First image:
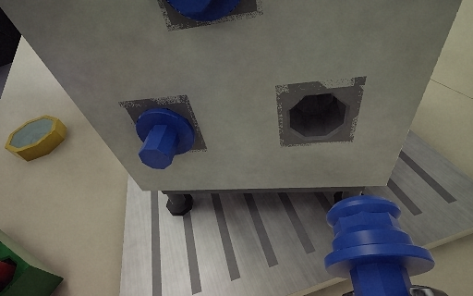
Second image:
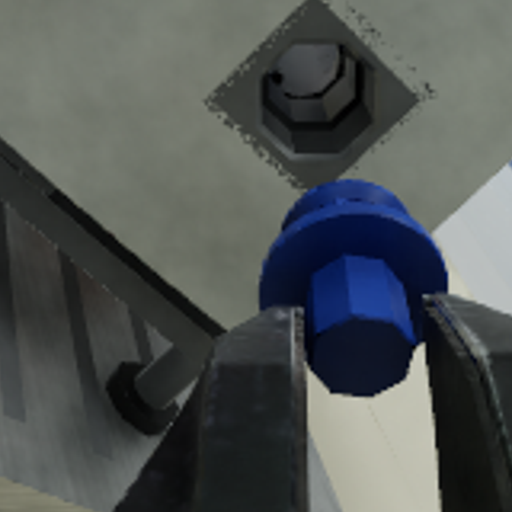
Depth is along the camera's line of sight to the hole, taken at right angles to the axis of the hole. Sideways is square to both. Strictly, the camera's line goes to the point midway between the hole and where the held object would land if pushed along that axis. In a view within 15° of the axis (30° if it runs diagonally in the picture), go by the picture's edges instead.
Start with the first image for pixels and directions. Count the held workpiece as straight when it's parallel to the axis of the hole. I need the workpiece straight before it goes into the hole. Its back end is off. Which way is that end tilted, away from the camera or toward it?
Away from the camera.
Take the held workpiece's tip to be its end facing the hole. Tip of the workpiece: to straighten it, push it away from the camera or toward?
Away
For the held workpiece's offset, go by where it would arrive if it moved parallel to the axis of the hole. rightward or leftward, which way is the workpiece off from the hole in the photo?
rightward
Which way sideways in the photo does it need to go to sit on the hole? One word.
left
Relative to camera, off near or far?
Far
